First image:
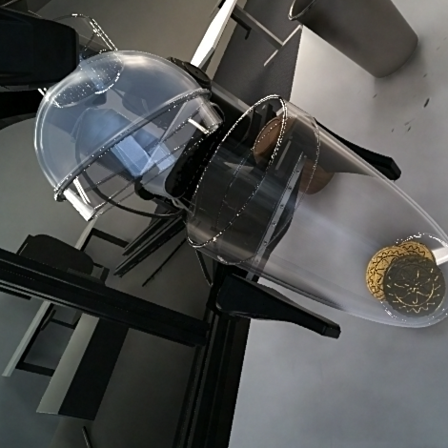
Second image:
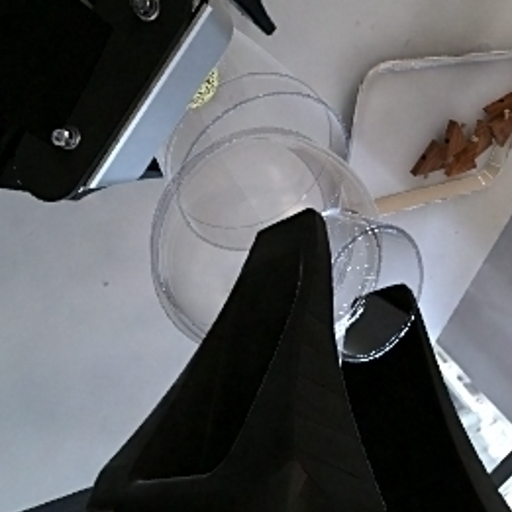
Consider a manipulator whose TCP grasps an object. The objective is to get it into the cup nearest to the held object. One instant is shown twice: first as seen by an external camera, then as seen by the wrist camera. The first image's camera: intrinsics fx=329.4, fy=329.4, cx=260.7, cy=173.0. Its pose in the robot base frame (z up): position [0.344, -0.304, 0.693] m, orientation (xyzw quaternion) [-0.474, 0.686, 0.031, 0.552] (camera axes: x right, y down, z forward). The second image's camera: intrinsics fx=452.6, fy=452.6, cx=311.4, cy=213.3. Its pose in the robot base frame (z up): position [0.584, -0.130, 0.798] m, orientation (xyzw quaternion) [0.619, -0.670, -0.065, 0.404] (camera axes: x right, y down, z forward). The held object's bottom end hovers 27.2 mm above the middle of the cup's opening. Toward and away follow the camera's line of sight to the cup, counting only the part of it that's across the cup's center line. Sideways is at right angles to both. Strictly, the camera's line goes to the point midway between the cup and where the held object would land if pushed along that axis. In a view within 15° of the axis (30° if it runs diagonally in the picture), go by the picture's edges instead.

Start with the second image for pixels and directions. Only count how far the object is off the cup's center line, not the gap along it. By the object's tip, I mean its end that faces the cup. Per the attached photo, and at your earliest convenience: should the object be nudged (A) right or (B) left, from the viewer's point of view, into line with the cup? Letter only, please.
A
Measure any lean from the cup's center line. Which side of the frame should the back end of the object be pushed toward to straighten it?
Left
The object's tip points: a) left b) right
a
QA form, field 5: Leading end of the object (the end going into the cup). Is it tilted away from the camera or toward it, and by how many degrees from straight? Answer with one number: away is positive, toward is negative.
18°
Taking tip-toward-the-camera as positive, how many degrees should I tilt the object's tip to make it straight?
18 degrees
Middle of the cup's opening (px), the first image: [230, 166]
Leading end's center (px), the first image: [160, 169]
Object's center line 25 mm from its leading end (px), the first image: [127, 129]
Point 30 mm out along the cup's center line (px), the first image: [177, 135]
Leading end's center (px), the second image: [248, 235]
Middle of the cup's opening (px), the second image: [270, 179]
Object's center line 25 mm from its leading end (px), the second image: [281, 250]
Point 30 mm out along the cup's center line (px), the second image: [299, 218]
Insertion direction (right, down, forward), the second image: [-0.46, -0.59, 0.67]
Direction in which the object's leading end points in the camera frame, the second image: [-0.58, -0.18, 0.79]
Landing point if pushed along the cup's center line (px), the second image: [226, 197]
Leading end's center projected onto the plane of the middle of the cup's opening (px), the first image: [206, 194]
